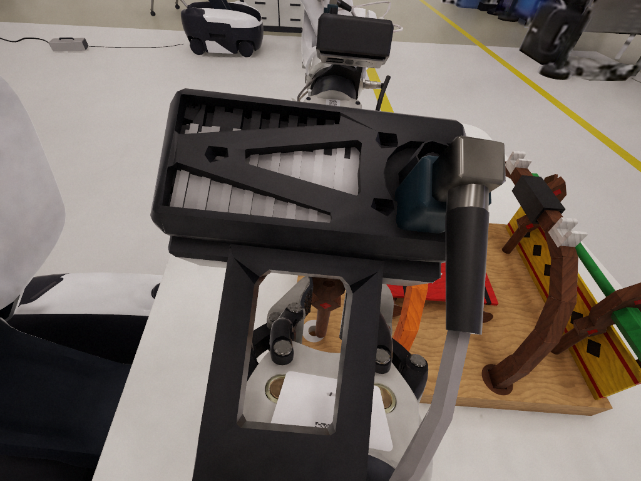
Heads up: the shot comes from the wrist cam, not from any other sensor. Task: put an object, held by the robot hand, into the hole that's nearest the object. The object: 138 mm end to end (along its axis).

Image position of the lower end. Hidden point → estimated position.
(320, 333)

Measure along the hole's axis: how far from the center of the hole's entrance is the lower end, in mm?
5.7 mm

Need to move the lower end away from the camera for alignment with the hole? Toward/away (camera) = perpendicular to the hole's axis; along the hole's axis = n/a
yes

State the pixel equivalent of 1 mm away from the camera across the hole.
0.9

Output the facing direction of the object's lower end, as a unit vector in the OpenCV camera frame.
[-0.06, 0.61, 0.79]

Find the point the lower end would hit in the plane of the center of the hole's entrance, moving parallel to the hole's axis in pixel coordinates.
(320, 336)

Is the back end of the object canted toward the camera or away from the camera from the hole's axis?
toward

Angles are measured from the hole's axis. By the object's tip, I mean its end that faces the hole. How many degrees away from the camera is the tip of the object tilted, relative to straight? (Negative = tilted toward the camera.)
5°

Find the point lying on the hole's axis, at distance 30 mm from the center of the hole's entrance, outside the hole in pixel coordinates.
(315, 316)

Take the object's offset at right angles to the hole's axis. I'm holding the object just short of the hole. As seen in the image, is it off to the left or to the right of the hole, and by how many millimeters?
To the right, 6.8 mm
